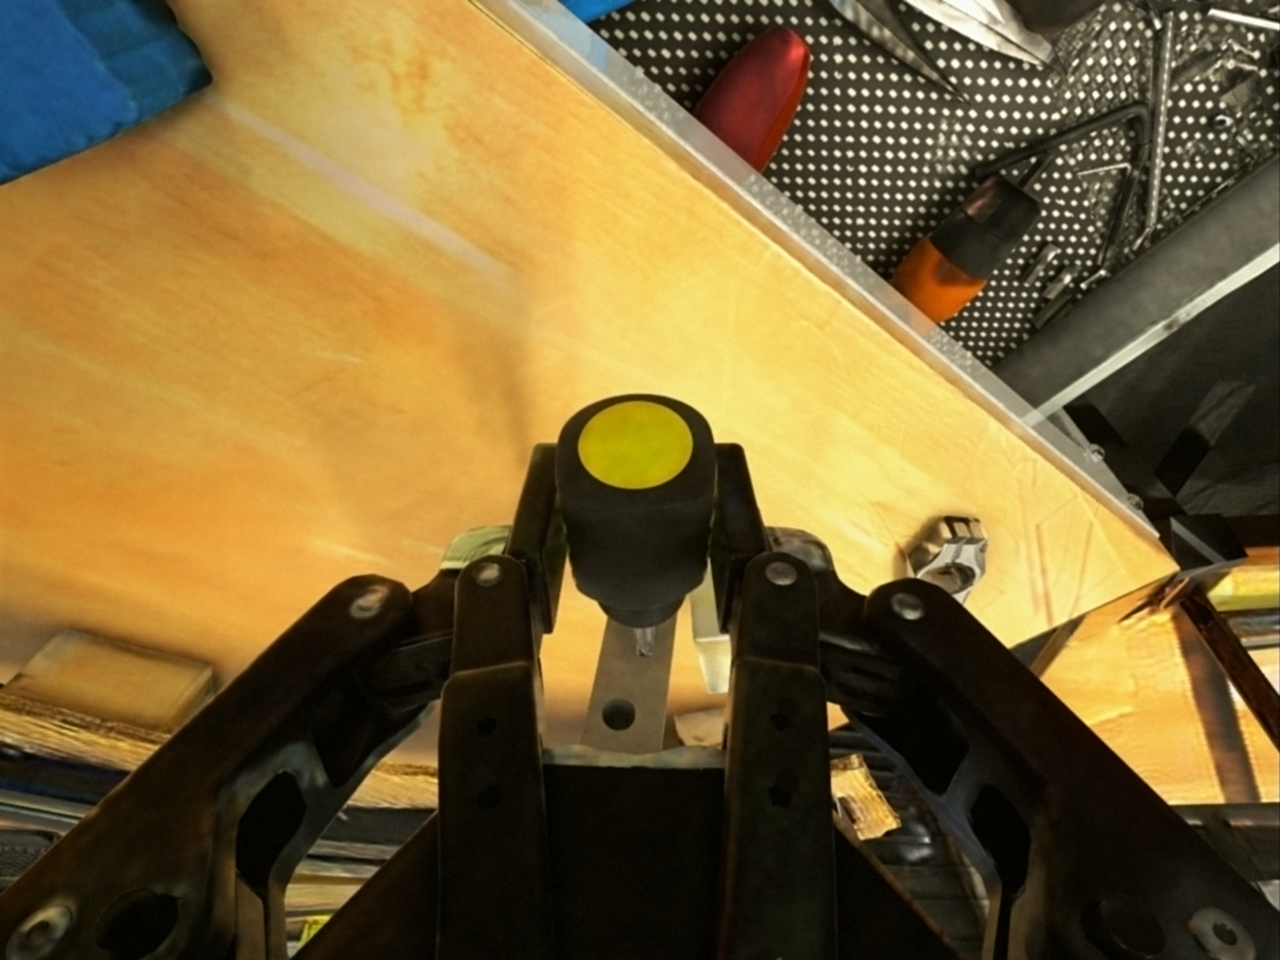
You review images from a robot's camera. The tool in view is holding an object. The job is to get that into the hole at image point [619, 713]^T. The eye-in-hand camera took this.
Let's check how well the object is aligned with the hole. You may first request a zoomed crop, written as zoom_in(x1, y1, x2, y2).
zoom_in(530, 570, 710, 750)
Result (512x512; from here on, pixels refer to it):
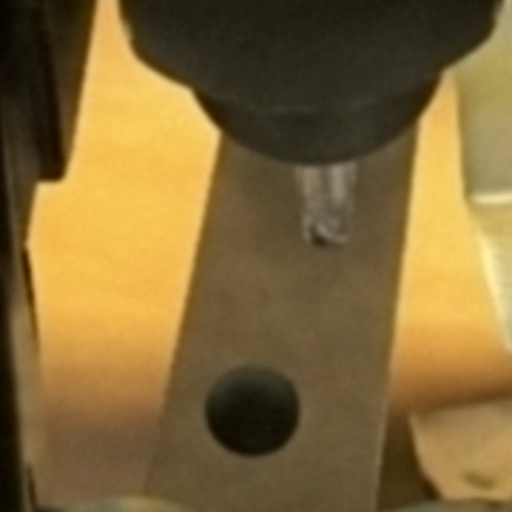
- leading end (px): (329, 243)
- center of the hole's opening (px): (253, 409)
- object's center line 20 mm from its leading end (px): (325, 161)
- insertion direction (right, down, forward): [-0.06, 0.71, 0.70]
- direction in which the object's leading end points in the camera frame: [0.03, 0.62, 0.78]
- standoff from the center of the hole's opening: 4.9 mm
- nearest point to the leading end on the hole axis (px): (255, 387)
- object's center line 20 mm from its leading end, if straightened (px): (342, 140)
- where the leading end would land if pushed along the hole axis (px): (326, 266)

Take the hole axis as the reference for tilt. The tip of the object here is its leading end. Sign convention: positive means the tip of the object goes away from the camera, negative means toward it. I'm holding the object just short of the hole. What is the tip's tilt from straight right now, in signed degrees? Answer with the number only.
7

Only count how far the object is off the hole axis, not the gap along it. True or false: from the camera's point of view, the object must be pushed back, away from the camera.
False

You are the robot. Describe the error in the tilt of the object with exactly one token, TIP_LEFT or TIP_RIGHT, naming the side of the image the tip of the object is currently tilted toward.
TIP_RIGHT

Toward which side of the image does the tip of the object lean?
Right

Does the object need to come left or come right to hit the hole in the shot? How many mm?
Left, 6.2 mm

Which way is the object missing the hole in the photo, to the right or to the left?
It's missing it to the right.
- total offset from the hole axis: 18.3 mm
